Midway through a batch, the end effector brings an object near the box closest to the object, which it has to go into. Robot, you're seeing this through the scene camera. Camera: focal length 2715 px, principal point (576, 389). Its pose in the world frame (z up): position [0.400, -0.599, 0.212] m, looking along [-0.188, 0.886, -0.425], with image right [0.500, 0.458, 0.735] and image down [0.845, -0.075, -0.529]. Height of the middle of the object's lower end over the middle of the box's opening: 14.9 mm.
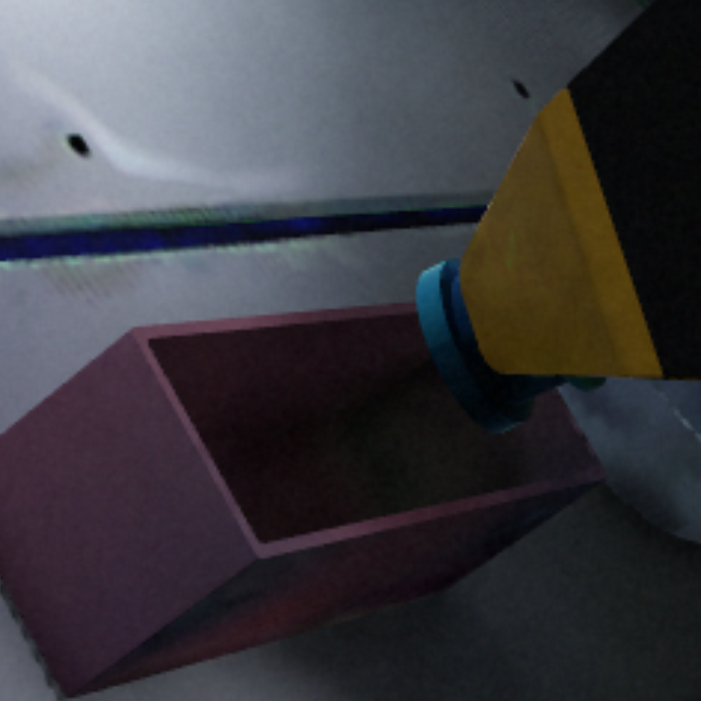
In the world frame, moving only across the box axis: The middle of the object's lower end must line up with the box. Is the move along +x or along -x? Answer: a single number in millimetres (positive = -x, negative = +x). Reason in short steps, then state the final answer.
Move toward the bottom of the picture ≈ 0.7 mm, along [0.97, 0.24, 0.00]
Move to the far side ≈ 1.9 mm, along [-0.24, 0.97, 0.00]
x: 0.7 × 0.97 + 1.9 × -0.24 = 0.2 mm
So: -0.2

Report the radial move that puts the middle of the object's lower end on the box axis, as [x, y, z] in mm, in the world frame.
[0.2, 2.1, 0.0]

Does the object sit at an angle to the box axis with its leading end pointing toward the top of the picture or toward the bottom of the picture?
Up

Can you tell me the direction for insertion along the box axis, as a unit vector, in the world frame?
[0.00, 0.00, -1.00]

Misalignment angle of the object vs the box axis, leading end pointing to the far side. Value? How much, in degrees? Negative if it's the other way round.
-5

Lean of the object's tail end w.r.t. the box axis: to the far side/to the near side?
Far side

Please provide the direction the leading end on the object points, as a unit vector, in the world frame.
[-0.16, -0.14, -0.98]

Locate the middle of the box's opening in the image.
(394, 410)

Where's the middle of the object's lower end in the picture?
(465, 350)

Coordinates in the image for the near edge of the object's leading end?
(439, 372)

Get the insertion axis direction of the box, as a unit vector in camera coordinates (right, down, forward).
[-0.73, 0.53, 0.42]

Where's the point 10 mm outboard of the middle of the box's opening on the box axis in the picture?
(447, 371)

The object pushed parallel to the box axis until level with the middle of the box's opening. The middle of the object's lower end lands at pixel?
(385, 410)

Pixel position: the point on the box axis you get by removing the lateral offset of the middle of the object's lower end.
(473, 351)
